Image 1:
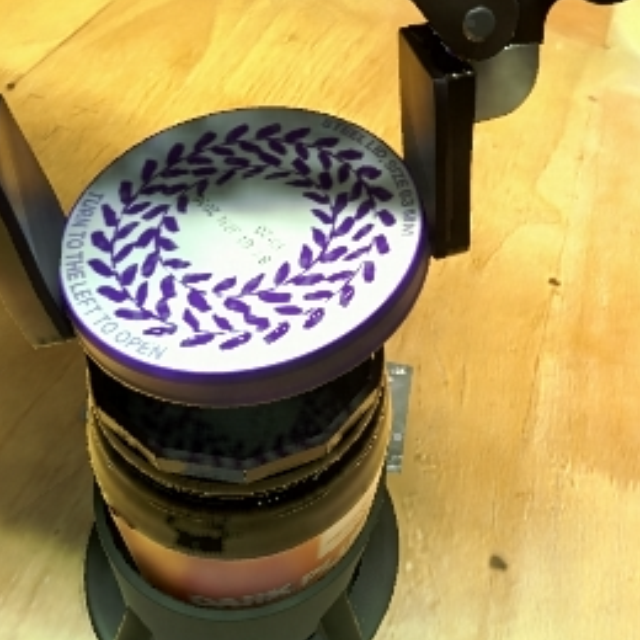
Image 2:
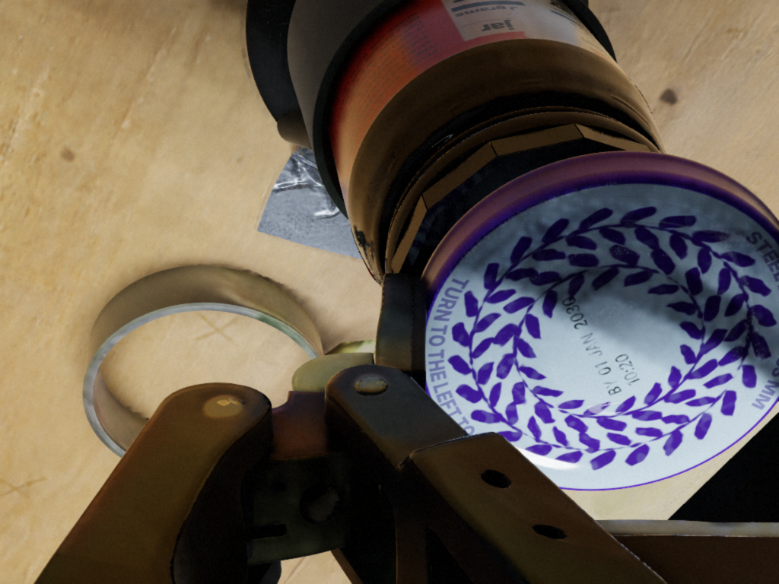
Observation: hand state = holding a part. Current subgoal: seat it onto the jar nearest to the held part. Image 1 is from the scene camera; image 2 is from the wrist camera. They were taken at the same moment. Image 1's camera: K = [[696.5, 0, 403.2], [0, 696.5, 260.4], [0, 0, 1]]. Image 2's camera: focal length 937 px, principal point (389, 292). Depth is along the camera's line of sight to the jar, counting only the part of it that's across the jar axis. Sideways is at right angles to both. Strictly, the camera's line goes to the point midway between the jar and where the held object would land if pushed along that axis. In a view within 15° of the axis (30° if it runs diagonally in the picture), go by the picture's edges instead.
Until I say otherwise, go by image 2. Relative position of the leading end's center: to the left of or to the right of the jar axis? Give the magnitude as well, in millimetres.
Right, 4.6 mm

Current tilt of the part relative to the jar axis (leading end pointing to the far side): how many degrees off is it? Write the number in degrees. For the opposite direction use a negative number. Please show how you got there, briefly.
Leading end at (602, 325)
10 mm back along its center line: (613, 360)
If it were straight, that would be at (622, 362)
The difference has a component of 5.2 px to the near side
At about 4.32 px/mm, that's 5.2 / 4.32 = 1.2 mm
Its rear end leans asin(1.2 / 10) = 7° that way, so its leading end points to the far side
So: +7

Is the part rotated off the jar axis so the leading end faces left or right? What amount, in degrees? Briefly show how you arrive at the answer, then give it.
Leading end at (602, 325)
10 mm back along its center line: (613, 360)
If it were straight, that would be at (622, 362)
The difference has a component of 7.0 px left
At about 6.16 px/mm, that's 7.0 / 6.16 = 1.1 mm
Its rear end leans asin(1.1 / 10) = 6° that way, so its leading end points right
So: Right, 6 degrees

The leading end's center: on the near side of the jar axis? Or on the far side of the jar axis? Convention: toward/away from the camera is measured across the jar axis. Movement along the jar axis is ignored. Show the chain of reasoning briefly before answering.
Image 2: leading end at (602, 325), jar at (549, 279)
Image 1: leading end at (252, 247), jar at (241, 328)
Let g be the gap along the axis, d the offset away from image 2's camera, and s the offset to the right in image 2
s ≈ 4.6 mm
In image 2 it looks 11.1 mm out along the axis: 0.63 g + 0.77 d - 0.02 s = 11.1
In image 1 it looks 14.8 mm out along the axis: 0.55 g - 0.71 d + 0.44 s = 14.8
Solving: g = 20.4 mm, d = -2.2 mm
So: Near side
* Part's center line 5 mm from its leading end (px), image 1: (247, 229)
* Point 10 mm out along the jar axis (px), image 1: (240, 299)
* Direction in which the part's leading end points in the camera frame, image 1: [0.02, 0.64, 0.77]
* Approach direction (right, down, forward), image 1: [-0.15, 0.63, 0.76]
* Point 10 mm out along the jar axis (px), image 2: (565, 310)
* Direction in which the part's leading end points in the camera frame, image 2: [0.01, -0.54, 0.84]
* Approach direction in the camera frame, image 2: [-0.15, -0.58, 0.80]
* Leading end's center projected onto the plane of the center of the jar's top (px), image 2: (567, 261)
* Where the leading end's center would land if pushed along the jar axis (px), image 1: (254, 310)
